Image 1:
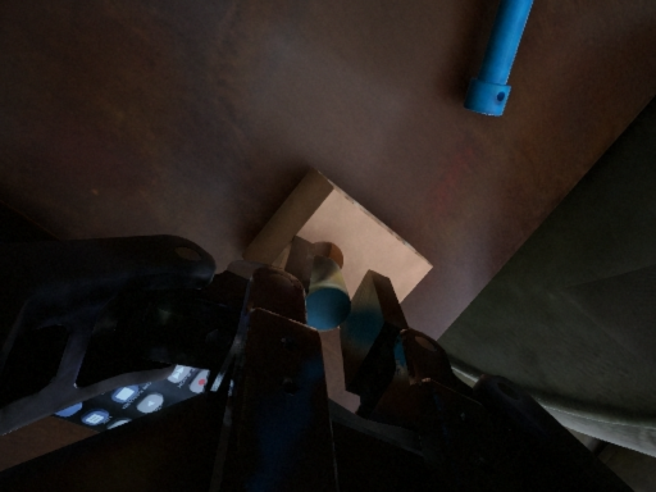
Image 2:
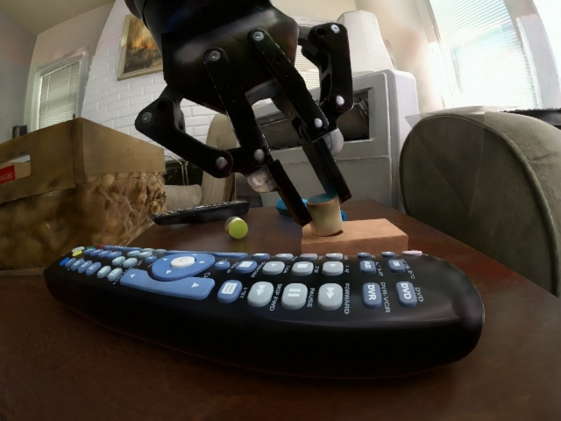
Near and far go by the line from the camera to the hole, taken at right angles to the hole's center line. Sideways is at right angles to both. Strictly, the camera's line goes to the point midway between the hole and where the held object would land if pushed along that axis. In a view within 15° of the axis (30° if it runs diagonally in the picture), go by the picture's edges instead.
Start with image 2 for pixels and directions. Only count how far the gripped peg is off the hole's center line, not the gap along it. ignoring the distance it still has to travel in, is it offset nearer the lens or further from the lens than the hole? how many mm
nearer the lens, 3.3 mm
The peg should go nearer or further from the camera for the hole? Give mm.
Further, 3.3 mm.
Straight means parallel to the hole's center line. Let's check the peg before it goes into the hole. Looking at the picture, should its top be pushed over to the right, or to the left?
Right
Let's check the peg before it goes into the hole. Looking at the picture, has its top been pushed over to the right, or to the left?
Left
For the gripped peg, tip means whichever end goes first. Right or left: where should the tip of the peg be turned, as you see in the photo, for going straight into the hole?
left
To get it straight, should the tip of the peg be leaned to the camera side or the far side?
Lean it 9° to the camera side.
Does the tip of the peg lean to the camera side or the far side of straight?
It leans to the far side, by 9°.
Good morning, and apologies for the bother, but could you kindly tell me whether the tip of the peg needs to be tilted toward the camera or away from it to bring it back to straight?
Toward
